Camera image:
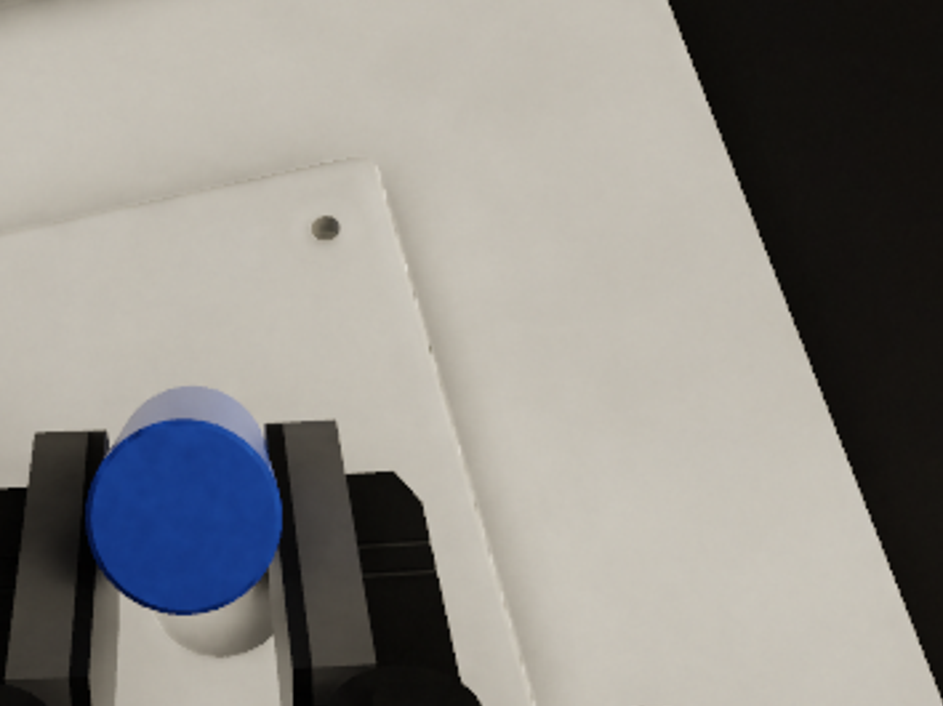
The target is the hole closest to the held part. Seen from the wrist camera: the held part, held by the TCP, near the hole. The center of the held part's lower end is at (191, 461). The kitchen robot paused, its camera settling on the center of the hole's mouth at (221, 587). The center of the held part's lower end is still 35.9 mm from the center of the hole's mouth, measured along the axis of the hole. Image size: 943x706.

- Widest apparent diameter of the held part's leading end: 152 px
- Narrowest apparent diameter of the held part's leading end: 151 px
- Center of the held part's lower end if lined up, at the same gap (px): (197, 474)
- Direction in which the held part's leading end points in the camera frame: [0.01, 0.00, 1.00]
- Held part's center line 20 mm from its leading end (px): (188, 481)
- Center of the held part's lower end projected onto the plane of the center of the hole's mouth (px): (215, 575)
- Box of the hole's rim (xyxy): [151, 520, 292, 656]
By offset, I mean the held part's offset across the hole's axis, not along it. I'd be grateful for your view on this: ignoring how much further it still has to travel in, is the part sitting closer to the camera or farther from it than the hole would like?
farther
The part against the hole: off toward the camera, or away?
away
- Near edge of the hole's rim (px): (235, 654)
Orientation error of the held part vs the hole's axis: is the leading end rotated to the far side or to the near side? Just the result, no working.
Far side
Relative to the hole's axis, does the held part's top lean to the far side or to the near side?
Near side
